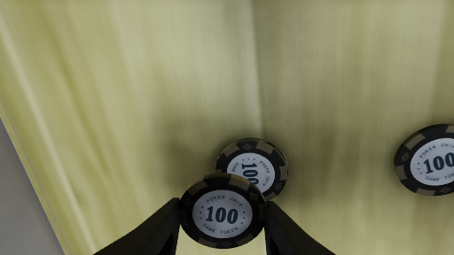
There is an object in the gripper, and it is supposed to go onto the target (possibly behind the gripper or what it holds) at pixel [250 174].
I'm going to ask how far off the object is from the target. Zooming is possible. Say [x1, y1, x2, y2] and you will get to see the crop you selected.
[120, 75, 300, 255]
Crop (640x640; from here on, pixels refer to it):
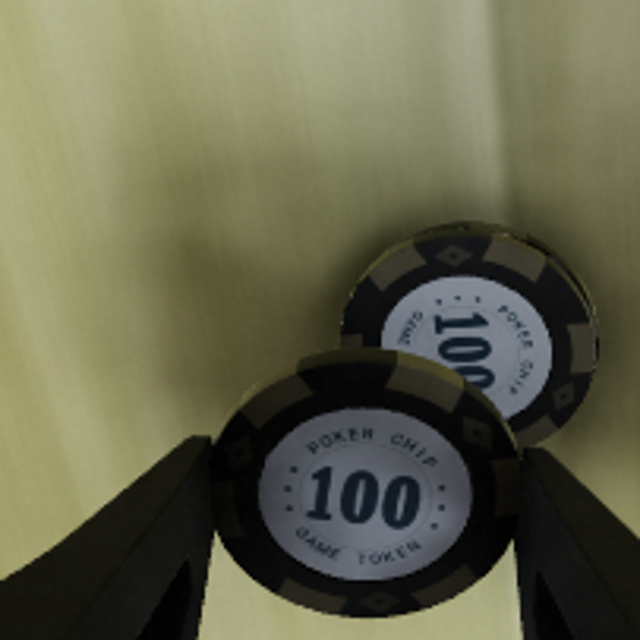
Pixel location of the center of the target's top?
(465, 353)
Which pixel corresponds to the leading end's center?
(365, 481)
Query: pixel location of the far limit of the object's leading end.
(349, 598)
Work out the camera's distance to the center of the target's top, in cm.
13.8 cm
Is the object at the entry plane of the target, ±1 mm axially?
no
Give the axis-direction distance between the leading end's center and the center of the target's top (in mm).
28 mm
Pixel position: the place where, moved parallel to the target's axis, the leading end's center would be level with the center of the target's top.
(393, 363)
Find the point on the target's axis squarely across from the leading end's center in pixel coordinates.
(454, 471)
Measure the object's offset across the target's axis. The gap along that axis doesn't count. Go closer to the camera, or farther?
Closer.
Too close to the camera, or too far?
Too far.
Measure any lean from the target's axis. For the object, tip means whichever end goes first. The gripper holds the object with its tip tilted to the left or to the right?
The tip is tilted to the left.
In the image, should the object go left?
No
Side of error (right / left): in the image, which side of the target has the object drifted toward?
Left
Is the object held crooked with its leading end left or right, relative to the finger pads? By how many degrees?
Hard to tell from this view: somewhere between 17 deg left and 12 deg right. I'd look again from closer, or from another side.
